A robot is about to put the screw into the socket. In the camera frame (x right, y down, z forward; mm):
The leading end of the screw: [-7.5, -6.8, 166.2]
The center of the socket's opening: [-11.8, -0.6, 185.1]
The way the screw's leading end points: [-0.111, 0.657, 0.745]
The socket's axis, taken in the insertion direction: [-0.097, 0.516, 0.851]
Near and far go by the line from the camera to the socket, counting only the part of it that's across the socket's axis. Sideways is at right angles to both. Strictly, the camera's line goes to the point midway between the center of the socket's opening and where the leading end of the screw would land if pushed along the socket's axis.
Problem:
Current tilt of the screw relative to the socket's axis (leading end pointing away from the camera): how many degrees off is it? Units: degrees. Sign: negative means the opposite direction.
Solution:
-10
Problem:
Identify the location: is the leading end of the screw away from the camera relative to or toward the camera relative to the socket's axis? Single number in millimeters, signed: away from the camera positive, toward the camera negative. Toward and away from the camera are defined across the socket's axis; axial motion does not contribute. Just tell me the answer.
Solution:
-4.3
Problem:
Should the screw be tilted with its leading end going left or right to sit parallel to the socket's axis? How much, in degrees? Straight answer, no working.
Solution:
0°
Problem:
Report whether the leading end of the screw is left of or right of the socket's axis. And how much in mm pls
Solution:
2.6 mm right
